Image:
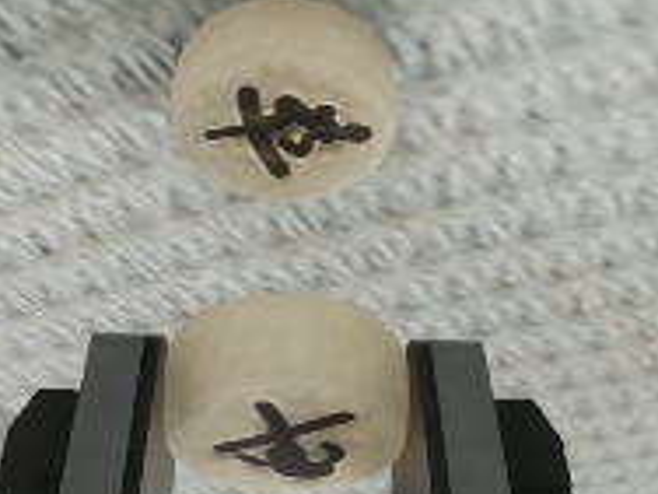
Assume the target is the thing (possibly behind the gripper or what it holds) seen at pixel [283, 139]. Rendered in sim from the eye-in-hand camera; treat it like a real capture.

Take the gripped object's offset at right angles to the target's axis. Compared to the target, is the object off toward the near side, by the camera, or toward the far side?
Toward the far side, 6 mm.
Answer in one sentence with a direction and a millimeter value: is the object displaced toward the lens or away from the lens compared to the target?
It is displaced 6 mm away from the lens.
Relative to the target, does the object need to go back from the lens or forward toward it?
Forward toward the lens, 6 mm.
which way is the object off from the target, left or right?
right
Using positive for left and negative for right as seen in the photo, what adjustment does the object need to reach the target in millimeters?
+1 mm
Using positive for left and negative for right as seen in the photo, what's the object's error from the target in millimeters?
-1 mm
